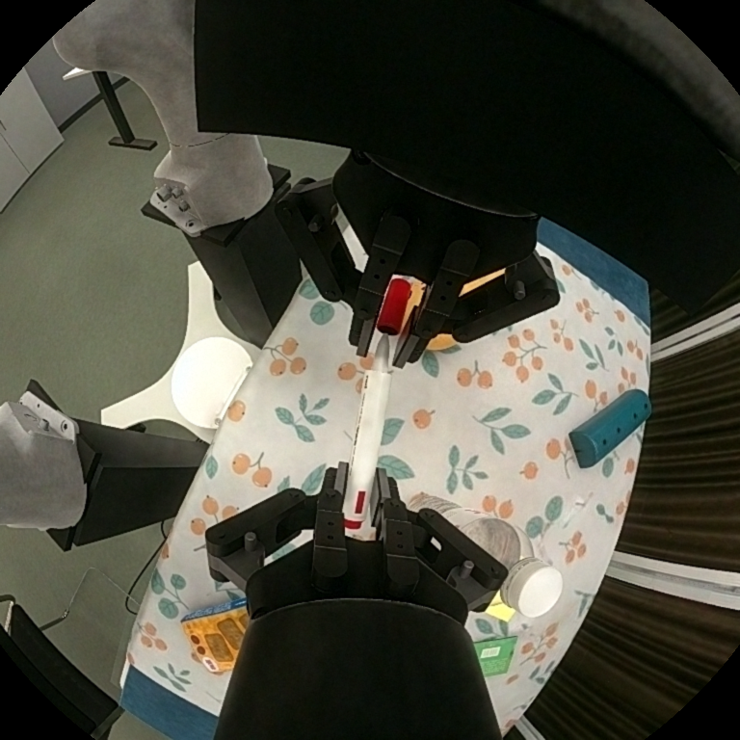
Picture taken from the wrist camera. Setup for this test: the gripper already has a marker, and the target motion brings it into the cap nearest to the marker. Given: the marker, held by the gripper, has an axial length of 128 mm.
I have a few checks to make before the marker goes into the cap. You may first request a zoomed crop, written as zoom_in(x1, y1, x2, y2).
zoom_in(320, 300, 420, 400)
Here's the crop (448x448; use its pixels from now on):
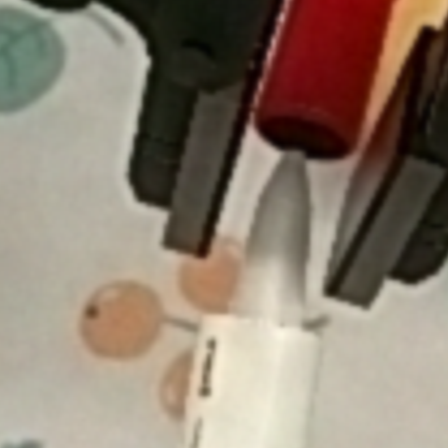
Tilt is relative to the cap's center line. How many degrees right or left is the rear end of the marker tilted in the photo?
6° right.
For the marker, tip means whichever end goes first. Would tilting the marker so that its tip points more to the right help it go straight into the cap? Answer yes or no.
yes
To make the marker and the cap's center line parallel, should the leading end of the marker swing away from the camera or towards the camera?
Away
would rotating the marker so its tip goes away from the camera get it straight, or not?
yes
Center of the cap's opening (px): x=303, y=139
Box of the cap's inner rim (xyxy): [257, 116, 348, 161]
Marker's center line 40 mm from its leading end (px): x=246, y=424
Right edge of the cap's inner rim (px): x=348, y=152
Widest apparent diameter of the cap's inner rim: 94 px
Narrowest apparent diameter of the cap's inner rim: 38 px
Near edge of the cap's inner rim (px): x=308, y=120
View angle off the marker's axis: 77 degrees
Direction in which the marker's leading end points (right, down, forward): [0.17, -0.98, 0.11]
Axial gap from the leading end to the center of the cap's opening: 3 mm
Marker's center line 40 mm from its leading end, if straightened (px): x=219, y=411
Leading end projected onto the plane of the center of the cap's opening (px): x=298, y=136
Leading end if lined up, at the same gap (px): x=298, y=154
